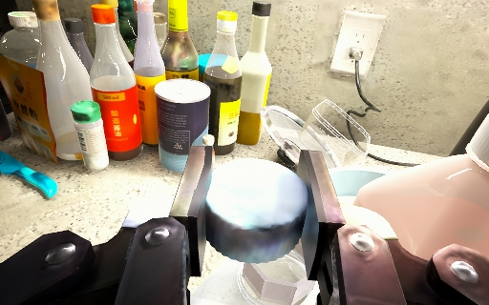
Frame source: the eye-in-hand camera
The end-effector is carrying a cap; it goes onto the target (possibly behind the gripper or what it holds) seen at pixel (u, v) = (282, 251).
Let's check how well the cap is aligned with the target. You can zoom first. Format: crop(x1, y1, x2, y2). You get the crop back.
crop(130, 25, 410, 305)
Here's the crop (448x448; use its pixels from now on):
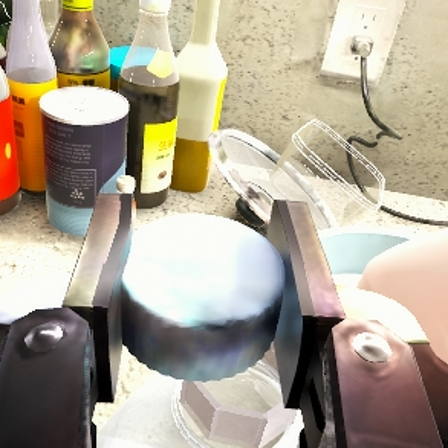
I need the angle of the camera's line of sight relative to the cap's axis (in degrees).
43
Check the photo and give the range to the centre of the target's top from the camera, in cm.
11.2 cm
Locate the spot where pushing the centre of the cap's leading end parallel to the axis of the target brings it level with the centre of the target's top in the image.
[188, 355]
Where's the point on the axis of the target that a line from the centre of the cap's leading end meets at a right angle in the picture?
[255, 322]
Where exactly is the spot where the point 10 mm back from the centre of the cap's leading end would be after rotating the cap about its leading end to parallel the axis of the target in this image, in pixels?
[201, 278]
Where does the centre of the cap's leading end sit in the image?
[195, 314]
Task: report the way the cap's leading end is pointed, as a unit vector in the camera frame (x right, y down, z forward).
[-0.05, 0.83, 0.56]
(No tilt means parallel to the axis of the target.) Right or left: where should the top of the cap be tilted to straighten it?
right
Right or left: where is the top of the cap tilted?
left
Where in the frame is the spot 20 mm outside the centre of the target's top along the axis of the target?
[262, 297]
